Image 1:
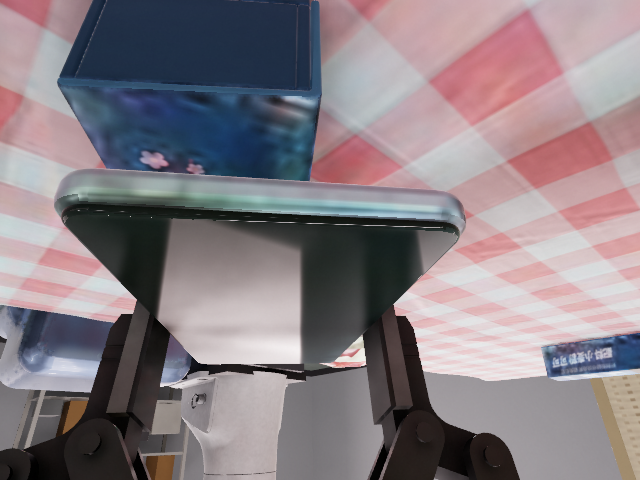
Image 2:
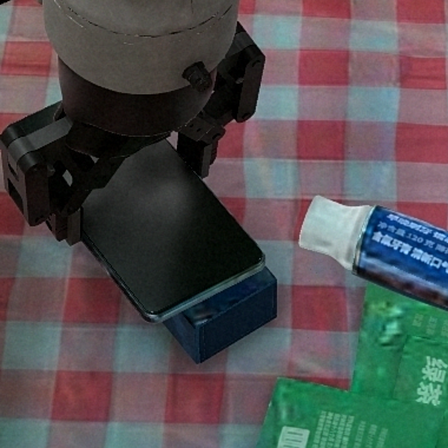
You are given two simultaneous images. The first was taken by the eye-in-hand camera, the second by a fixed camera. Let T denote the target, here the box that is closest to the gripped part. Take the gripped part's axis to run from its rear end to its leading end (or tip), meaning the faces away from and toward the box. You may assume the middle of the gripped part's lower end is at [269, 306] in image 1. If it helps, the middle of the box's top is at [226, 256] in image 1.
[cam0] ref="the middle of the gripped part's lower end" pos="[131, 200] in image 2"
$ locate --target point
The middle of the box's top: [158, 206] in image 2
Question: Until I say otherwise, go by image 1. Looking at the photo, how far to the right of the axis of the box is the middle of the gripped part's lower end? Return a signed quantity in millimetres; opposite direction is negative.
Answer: 16.9
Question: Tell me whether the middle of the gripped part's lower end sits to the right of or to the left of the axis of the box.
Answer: Right
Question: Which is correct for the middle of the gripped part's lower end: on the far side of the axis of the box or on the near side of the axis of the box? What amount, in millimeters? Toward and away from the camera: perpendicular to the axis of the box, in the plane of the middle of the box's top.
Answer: 4.5 mm to the near side
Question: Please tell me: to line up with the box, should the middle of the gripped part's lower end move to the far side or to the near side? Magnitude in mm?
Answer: 4.5 mm to the far side
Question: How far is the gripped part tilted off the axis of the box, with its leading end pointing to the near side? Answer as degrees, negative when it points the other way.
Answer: 1
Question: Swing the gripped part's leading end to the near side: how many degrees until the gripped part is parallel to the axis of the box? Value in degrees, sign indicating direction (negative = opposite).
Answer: -1
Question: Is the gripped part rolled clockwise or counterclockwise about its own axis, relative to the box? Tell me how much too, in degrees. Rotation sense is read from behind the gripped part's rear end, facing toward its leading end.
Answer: 1° clockwise
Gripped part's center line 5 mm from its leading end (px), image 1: [269, 320]
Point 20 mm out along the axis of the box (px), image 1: [221, 306]
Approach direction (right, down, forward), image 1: [-0.02, -0.89, 0.46]
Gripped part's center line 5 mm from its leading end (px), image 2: [130, 193]
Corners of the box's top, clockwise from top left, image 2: [40, 139], [124, 98], [282, 277], [195, 326]
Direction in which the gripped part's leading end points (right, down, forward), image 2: [-0.02, 0.66, 0.75]
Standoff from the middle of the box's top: 20.6 mm
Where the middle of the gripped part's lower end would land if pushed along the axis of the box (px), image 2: [134, 224]
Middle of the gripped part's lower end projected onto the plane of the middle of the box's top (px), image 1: [271, 254]
